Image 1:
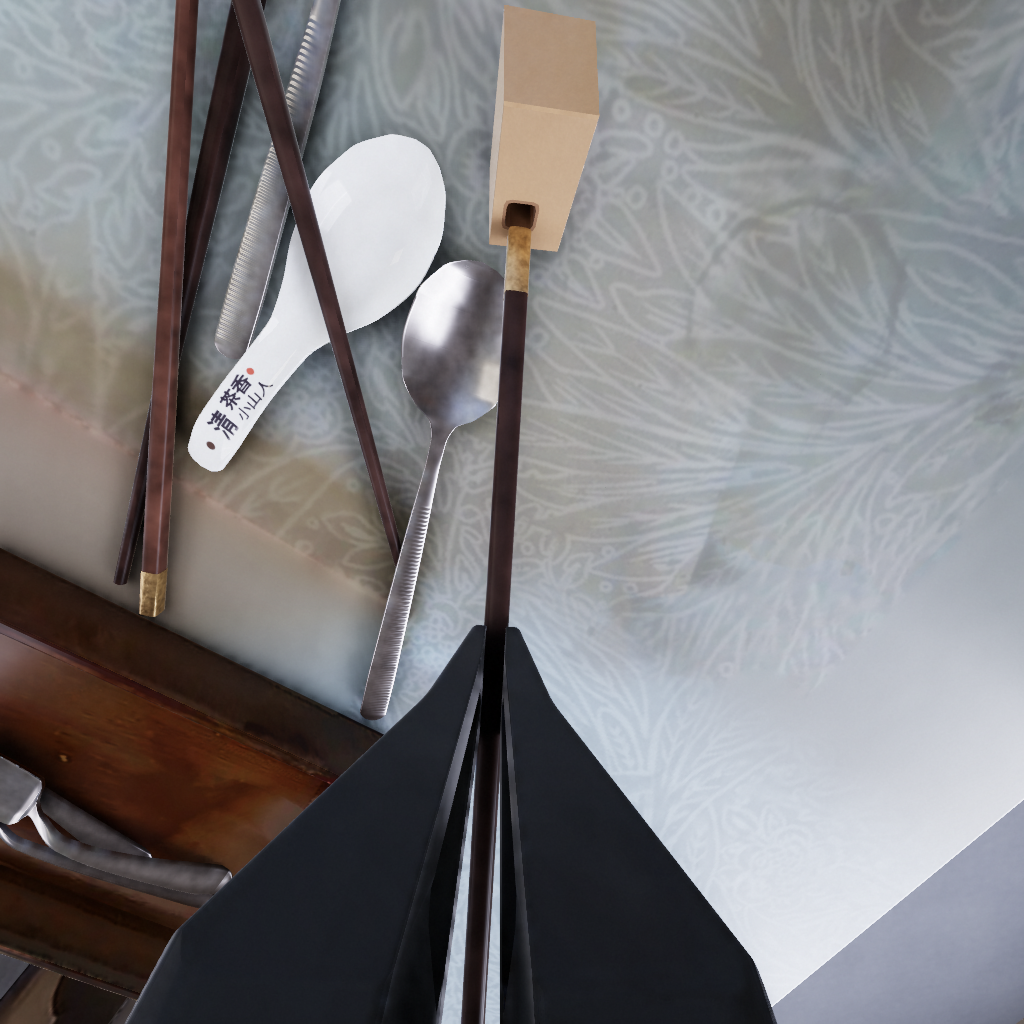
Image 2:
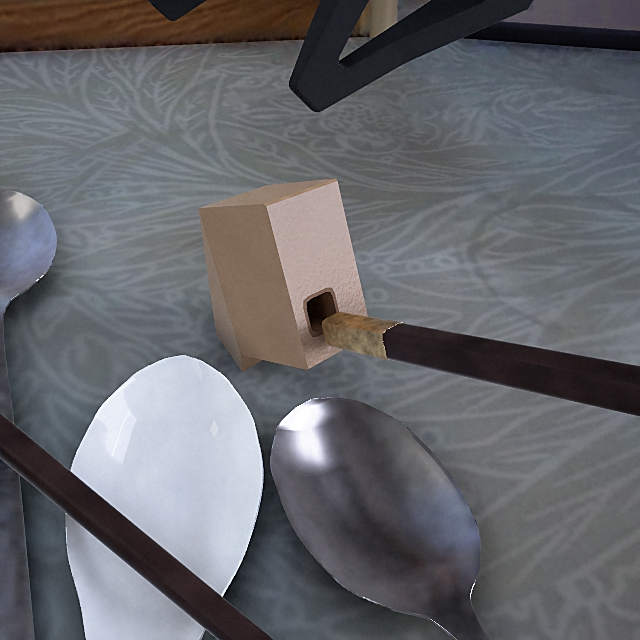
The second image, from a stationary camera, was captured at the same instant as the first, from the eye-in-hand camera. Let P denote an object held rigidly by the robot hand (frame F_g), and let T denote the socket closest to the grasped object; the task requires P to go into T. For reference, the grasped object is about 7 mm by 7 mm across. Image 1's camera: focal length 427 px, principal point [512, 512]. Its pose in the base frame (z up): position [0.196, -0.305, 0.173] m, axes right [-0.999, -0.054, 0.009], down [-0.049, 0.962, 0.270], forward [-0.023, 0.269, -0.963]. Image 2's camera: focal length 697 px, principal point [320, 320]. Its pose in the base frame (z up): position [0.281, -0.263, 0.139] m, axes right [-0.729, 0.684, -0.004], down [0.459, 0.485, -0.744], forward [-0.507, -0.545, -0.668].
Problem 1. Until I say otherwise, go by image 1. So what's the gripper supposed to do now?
Tilt the object's back end 3 degrees to the right, pivoting on its leading end. Move the object 4.2 mm toward the viewer. Then guide it straight in.
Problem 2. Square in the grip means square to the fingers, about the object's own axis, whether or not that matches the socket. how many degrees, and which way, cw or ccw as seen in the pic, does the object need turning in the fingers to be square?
6° ccw
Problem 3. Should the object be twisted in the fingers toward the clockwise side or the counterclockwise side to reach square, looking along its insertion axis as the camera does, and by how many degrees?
the counterclockwise side, 6 degrees
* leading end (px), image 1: [519, 233]
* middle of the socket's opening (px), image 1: [520, 216]
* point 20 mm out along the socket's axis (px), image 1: [520, 276]
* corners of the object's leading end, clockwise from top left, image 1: [509, 222], [532, 225], [529, 244], [506, 241]
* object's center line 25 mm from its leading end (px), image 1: [514, 307]
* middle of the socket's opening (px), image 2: [322, 312]
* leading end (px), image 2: [332, 328]
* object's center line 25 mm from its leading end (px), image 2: [405, 343]
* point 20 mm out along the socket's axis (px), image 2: [381, 319]
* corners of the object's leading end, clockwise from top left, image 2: [317, 320], [339, 309], [346, 335], [324, 347]
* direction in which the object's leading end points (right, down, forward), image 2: [-0.61, -0.12, 0.79]
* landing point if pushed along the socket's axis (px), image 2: [327, 327]
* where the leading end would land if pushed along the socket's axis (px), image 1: [519, 228]
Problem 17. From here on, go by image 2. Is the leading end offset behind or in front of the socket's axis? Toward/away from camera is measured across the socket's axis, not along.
behind
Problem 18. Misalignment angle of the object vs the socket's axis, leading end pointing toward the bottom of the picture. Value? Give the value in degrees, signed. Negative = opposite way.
-2
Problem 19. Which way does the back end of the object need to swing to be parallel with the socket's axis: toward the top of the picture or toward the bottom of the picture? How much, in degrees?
2 degrees up
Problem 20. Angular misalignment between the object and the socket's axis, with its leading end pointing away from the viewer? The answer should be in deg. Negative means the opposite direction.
+2
